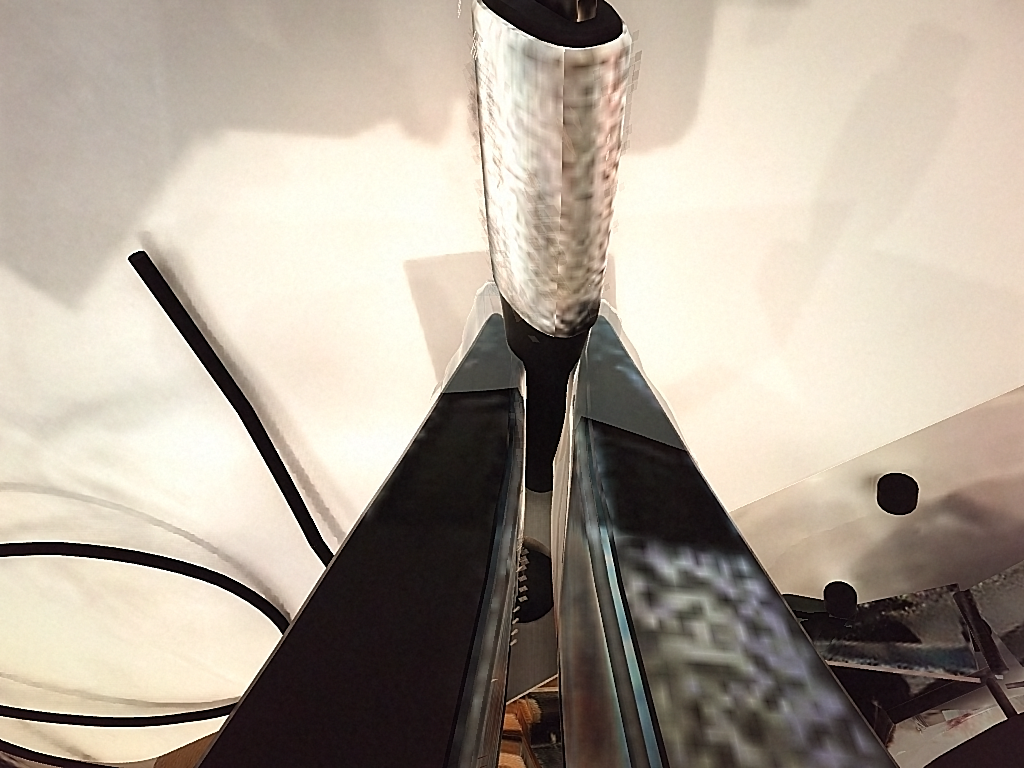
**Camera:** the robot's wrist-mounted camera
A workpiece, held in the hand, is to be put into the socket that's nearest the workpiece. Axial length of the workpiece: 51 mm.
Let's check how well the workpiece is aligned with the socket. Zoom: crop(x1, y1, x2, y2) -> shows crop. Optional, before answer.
crop(300, 210, 750, 660)
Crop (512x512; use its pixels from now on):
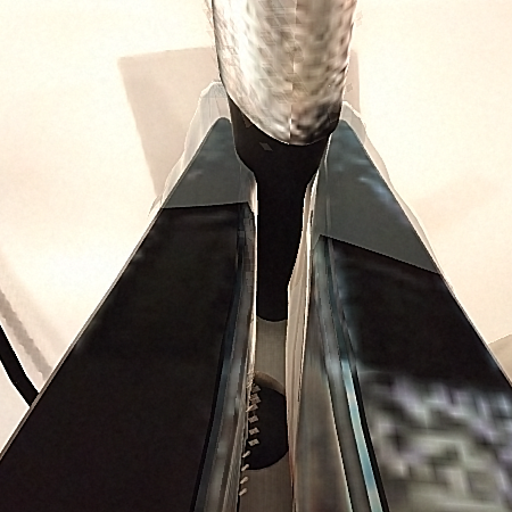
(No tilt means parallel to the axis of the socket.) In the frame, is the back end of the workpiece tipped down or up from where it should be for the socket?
up
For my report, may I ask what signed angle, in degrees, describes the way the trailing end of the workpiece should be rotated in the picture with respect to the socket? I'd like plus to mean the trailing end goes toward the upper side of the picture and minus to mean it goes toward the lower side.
-17.4°
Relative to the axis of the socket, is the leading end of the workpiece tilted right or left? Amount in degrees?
Left, 4.9 deg
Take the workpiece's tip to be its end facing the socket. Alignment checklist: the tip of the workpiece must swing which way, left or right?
right
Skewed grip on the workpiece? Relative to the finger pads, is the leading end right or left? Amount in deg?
Right, 2.3 deg
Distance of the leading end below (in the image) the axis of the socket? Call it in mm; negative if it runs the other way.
-8.0
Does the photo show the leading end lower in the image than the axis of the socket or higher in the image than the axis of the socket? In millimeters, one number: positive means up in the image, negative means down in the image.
8.0
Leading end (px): x=274, y=301
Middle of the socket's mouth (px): x=249, y=418
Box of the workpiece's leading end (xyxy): [248, 280, 299, 324]
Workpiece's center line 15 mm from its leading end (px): x=275, y=193
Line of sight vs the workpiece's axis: 31.9 deg
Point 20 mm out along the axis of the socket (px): x=224, y=394
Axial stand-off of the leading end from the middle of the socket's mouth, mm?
Hard to tell from nearly end-on: probably 14 to 25 mm. A side view would settle it.
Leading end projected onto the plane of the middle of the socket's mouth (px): x=287, y=345
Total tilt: 18.1 deg
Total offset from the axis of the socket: 9.1 mm
